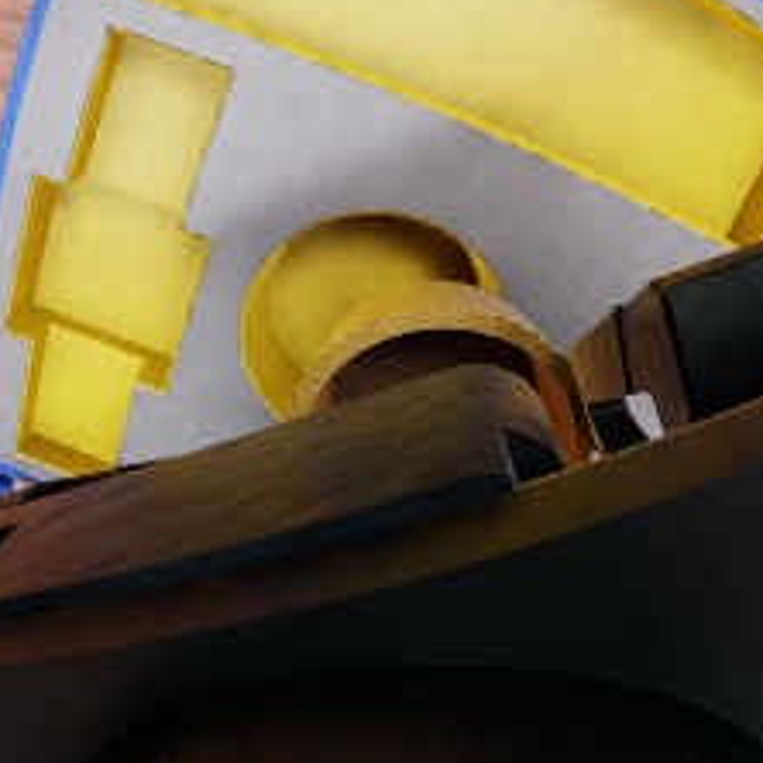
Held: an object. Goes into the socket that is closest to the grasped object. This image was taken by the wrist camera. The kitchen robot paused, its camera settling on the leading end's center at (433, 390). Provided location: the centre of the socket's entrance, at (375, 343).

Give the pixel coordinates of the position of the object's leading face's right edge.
(549, 382)

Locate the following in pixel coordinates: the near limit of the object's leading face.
(427, 279)

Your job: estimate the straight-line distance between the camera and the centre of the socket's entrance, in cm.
15.9 cm

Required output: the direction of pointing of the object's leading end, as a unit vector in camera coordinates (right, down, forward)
[-0.04, -0.36, 0.93]

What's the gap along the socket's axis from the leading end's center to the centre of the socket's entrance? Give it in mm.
6.2 mm

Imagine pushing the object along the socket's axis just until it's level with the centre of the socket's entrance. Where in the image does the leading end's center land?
(431, 376)

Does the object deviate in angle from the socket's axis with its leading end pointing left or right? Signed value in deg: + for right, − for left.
1

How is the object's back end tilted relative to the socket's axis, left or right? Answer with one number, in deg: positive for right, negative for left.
-1

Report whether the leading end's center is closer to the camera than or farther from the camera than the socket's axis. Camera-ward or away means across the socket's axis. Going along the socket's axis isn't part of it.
Farther

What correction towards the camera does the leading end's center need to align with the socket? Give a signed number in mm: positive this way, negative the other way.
9.2

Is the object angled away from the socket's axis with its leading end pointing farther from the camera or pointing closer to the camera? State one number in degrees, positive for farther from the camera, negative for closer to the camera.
3
